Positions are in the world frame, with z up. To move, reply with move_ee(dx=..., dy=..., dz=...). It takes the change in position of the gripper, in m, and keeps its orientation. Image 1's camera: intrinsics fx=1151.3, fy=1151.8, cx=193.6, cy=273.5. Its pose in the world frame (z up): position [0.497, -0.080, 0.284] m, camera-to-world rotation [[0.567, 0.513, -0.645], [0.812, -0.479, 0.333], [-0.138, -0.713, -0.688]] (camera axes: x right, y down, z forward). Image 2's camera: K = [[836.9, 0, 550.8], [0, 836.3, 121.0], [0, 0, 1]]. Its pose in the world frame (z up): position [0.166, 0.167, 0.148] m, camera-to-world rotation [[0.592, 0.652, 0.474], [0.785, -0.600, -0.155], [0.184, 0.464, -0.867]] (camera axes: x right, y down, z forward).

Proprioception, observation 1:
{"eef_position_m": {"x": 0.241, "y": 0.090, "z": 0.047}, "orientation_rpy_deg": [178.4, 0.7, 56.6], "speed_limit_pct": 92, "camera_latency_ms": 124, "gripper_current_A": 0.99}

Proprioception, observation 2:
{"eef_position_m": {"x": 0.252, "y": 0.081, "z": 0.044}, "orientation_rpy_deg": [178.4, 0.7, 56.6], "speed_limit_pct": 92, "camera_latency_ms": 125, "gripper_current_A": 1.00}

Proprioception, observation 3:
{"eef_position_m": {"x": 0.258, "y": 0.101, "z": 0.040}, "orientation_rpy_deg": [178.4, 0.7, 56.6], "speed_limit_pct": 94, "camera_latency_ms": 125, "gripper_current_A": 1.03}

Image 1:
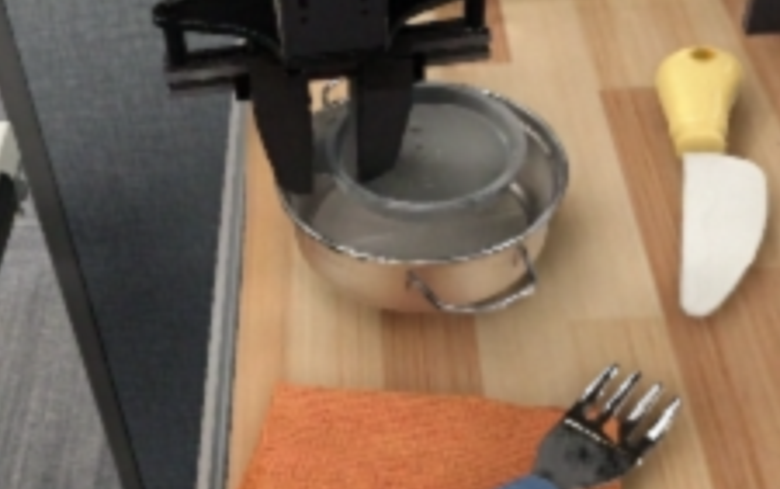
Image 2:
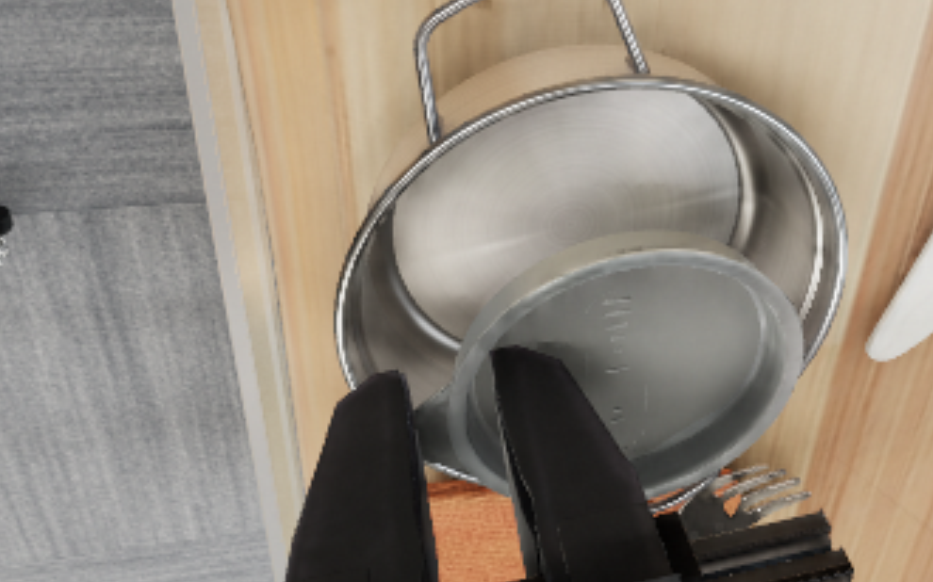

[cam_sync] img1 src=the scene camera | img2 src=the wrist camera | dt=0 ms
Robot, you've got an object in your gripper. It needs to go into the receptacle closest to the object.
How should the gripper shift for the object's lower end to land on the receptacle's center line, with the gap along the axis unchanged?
move_ee(dx=-0.005, dy=0.002, dz=0.000)
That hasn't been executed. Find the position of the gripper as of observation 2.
{"x": 0.252, "y": 0.081, "z": 0.044}
